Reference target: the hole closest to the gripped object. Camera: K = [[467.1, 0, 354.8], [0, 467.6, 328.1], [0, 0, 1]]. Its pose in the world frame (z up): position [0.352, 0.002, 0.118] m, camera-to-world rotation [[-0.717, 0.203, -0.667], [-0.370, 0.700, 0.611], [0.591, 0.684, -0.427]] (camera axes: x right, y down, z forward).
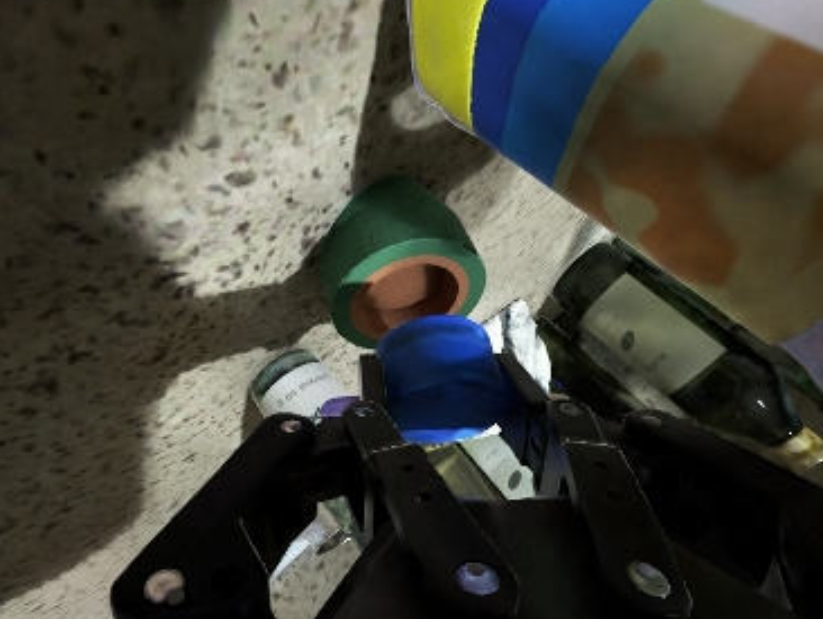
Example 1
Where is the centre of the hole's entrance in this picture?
(409, 302)
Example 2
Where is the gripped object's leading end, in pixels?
(430, 350)
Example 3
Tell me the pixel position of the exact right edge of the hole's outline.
(458, 283)
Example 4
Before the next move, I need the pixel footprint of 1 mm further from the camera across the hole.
1.5
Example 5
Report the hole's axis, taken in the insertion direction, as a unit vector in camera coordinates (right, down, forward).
[-0.20, -0.76, 0.62]
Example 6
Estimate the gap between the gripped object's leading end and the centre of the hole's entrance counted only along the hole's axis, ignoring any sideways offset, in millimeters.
33.2 mm
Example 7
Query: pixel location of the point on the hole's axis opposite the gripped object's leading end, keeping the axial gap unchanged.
(433, 366)
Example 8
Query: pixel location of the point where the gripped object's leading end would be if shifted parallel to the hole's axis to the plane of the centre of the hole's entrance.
(405, 285)
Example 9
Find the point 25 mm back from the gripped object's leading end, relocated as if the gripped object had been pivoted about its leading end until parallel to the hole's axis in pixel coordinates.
(454, 410)
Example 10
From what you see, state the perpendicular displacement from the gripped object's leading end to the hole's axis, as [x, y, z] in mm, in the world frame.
[-6.2, 8.8, 2.1]
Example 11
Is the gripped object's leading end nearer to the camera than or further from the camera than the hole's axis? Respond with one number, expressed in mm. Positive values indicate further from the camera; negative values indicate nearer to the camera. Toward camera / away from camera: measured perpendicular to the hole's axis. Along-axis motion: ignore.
-10.9
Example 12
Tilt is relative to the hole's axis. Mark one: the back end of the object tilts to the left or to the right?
left
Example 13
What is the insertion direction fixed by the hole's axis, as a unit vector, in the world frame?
[-0.42, -0.08, -0.90]
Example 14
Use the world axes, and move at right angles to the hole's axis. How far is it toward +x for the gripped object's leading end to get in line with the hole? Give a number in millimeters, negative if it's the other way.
-6.2
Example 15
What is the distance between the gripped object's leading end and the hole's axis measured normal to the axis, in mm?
11.0 mm
